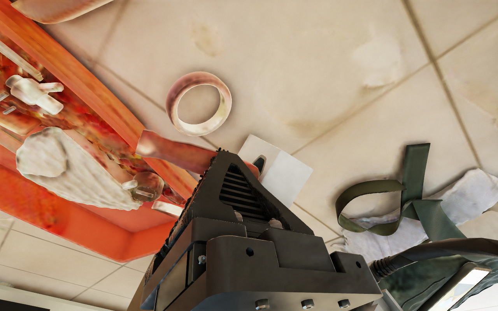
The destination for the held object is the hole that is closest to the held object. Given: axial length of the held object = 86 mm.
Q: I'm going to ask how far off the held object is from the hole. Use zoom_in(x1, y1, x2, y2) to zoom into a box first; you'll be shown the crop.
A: zoom_in(140, 80, 300, 240)
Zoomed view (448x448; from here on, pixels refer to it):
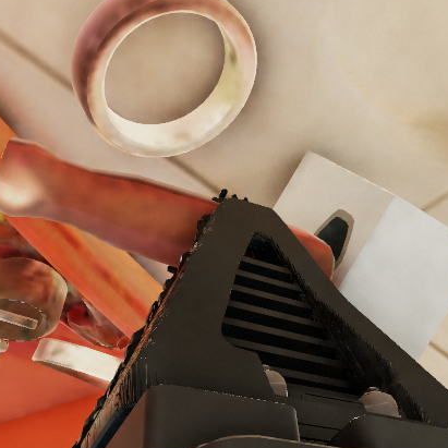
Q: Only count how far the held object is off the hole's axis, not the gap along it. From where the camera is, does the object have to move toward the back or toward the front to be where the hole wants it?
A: back
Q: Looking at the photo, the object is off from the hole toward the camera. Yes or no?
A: Yes
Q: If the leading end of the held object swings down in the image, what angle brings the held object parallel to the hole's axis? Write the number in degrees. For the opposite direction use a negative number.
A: 9
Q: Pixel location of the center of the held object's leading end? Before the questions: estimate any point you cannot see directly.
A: (326, 273)
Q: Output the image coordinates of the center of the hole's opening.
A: (325, 248)
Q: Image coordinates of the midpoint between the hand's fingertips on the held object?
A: (231, 229)
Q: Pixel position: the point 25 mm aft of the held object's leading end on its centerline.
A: (244, 247)
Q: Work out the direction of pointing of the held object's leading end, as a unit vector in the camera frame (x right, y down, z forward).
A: [0.87, 0.31, 0.39]
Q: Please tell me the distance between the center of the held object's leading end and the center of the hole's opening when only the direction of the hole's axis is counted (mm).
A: 1.3
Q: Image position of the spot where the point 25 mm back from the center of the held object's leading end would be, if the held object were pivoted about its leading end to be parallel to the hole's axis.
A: (250, 232)
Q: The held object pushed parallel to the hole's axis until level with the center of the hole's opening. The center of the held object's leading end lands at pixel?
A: (330, 275)
